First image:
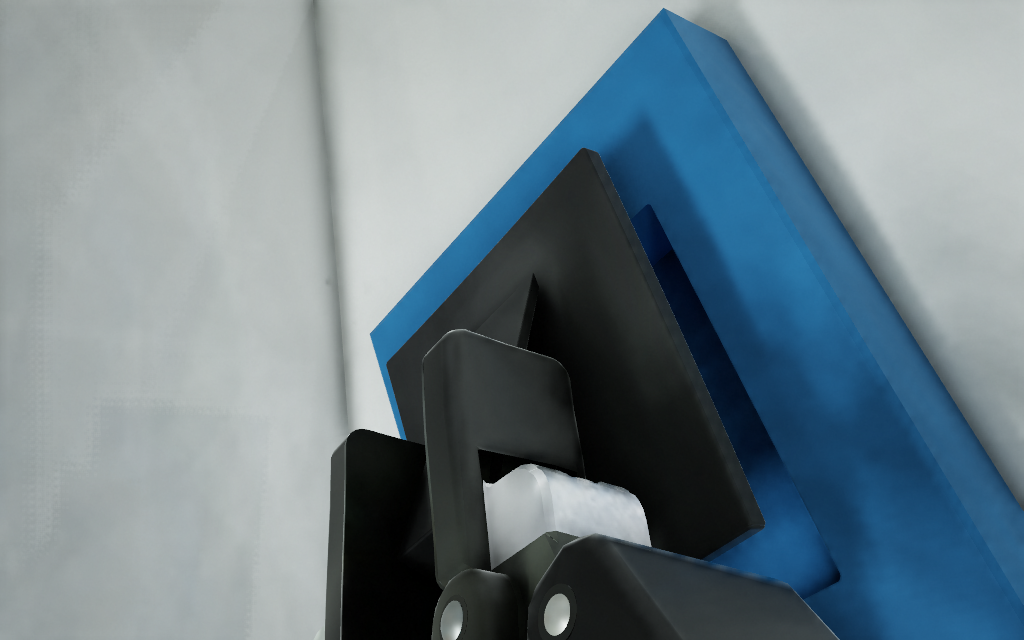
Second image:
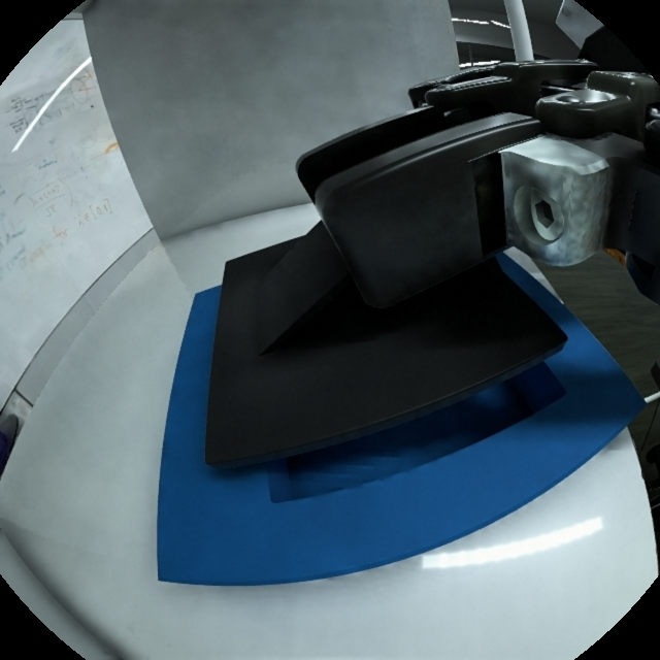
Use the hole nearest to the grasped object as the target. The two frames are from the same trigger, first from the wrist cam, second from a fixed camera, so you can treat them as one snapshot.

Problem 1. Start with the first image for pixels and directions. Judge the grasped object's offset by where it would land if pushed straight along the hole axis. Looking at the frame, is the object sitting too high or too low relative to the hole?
Too high
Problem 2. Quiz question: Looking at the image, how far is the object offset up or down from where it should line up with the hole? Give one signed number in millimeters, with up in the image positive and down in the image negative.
+7.4 mm
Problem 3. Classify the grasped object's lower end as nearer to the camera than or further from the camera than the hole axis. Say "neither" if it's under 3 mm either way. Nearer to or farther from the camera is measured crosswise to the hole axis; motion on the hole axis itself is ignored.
neither
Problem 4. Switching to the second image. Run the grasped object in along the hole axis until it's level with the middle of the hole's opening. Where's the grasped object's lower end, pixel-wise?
x=360, y=335
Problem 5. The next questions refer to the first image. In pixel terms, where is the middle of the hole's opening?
x=596, y=471
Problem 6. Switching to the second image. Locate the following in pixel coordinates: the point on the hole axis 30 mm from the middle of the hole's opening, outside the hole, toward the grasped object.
x=381, y=229
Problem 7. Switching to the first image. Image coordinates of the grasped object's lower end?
x=545, y=427
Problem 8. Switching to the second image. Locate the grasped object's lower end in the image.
x=355, y=298
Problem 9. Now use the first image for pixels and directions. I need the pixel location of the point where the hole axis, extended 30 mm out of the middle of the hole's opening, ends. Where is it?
x=465, y=472
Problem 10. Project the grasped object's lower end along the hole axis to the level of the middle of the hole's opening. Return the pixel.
x=596, y=429
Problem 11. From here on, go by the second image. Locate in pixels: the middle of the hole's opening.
x=388, y=337
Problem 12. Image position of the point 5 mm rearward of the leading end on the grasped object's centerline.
x=351, y=281
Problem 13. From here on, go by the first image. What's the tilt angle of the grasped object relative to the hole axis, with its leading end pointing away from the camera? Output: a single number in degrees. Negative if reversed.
-2.7
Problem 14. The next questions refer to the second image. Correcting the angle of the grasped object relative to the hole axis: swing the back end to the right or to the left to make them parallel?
right
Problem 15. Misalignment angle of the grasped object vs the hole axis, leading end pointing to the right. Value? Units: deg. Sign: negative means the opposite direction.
+2.4
